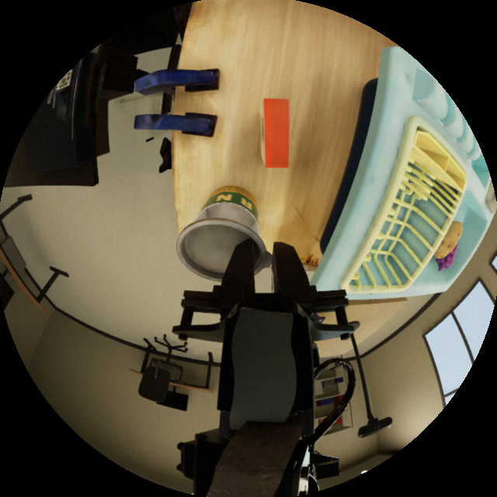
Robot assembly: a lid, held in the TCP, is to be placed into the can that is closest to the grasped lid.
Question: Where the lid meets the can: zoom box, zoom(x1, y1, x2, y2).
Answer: zoom(130, 150, 300, 320)
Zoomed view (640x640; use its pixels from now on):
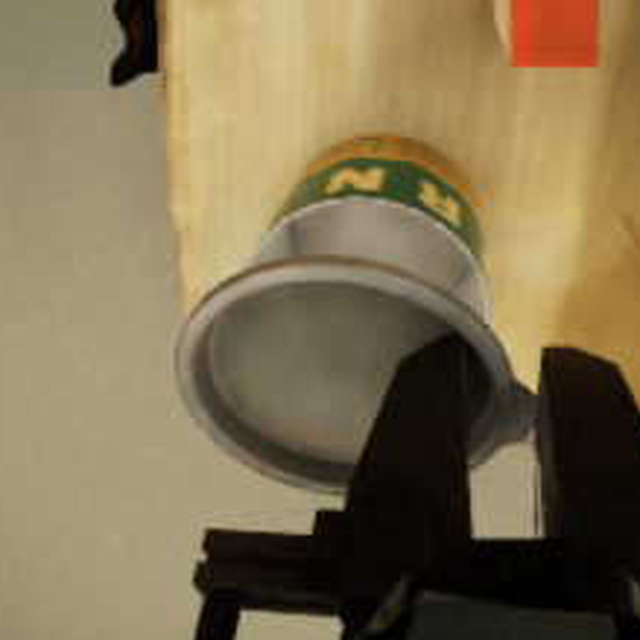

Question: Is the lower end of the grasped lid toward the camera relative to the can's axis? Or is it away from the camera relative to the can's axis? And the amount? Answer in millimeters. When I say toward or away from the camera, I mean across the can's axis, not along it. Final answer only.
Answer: toward, 10.5 mm

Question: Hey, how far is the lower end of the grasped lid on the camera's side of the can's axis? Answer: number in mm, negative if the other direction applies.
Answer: 10.5

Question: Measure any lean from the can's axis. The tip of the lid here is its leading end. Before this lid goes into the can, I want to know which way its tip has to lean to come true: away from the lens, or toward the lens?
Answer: Away from the lens

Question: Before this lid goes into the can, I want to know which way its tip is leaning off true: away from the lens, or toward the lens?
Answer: Toward the lens

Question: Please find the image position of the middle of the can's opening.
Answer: [363, 313]

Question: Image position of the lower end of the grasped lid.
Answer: [347, 372]

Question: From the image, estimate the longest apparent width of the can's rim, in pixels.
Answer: 238 px

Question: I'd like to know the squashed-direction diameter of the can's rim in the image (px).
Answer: 198 px

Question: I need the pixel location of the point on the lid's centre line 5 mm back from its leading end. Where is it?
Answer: [343, 390]

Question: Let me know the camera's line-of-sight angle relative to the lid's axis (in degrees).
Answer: 47.3°

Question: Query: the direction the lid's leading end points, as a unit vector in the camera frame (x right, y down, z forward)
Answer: [0.03, -0.72, 0.69]

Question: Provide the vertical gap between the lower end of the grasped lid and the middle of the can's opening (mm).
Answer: 37.3 mm

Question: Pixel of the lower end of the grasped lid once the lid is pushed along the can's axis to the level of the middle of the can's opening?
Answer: [369, 278]
